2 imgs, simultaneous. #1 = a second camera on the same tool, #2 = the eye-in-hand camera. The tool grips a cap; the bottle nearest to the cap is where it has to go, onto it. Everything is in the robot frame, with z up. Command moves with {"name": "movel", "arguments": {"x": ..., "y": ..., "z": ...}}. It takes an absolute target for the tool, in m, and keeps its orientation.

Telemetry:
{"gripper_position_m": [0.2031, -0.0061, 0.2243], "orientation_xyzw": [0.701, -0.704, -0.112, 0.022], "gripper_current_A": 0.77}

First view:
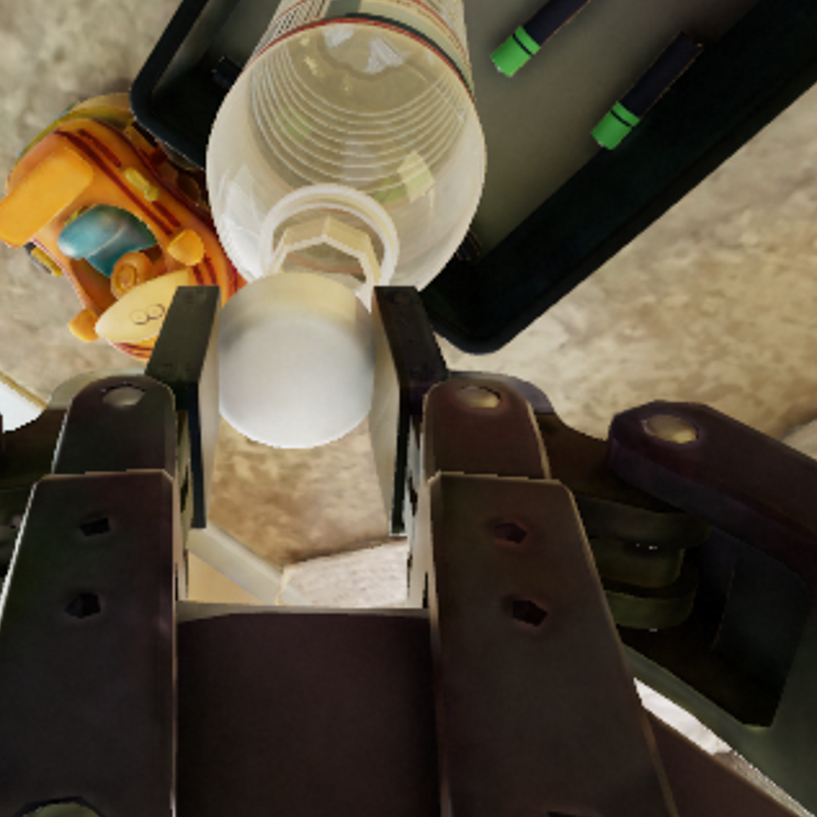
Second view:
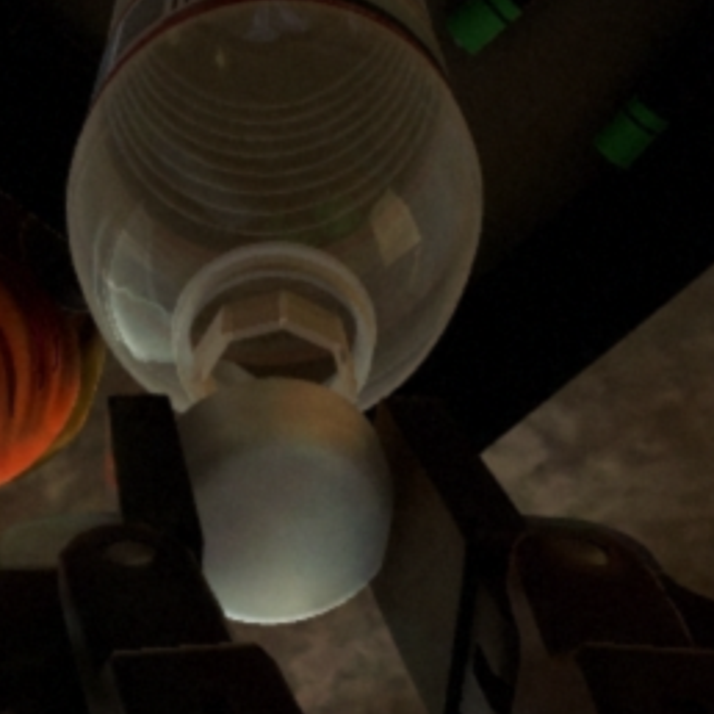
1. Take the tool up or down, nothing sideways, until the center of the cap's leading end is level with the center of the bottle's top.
{"name": "movel", "arguments": {"x": 0.2031, "y": -0.0061, "z": 0.1968}}

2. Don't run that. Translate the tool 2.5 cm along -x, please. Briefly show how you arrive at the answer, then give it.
Now at [0.2031, -0.0061, 0.2243]
Move by [-0.0250, 0.0000, 0.0000]
x: 0.2031 - 0.0250 = 0.1781
y: -0.0061 + 0.0000 = -0.0061
z: 0.2243 + 0.0000 = 0.2243
=> {"name": "movel", "arguments": {"x": 0.1781, "y": -0.0061, "z": 0.2243}}
